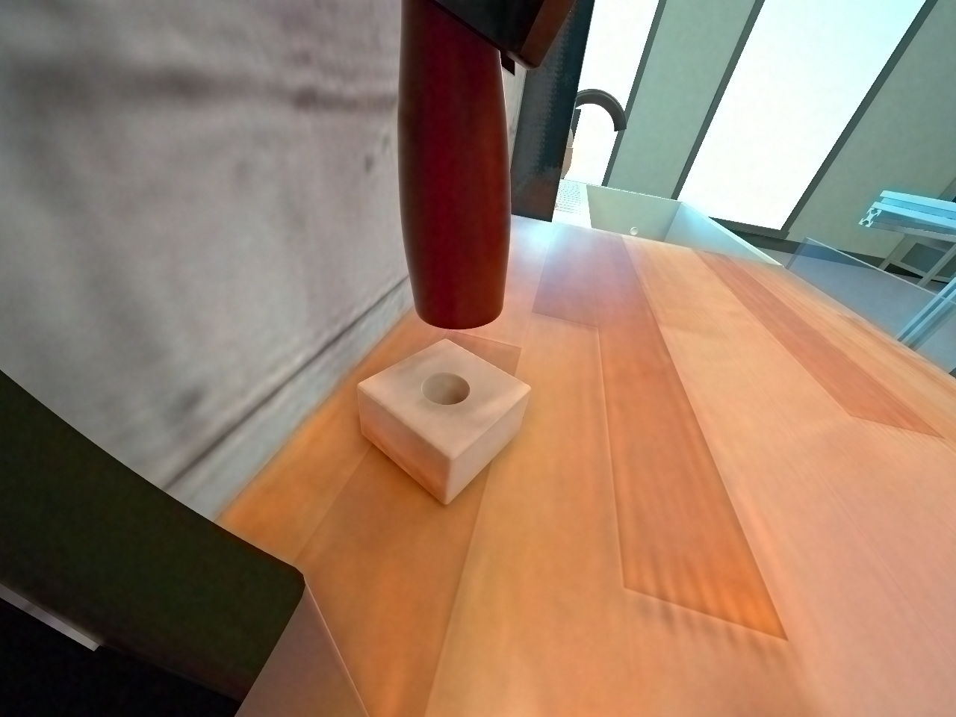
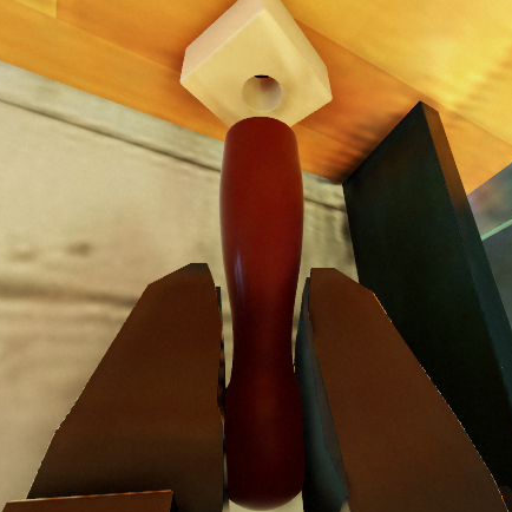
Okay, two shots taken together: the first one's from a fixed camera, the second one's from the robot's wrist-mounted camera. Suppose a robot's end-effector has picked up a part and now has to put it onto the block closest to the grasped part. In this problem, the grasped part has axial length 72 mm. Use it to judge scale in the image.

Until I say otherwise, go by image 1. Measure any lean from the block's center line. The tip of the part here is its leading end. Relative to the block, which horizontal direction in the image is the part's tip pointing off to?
Right
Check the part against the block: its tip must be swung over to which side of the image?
Left
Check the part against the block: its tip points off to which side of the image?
Right
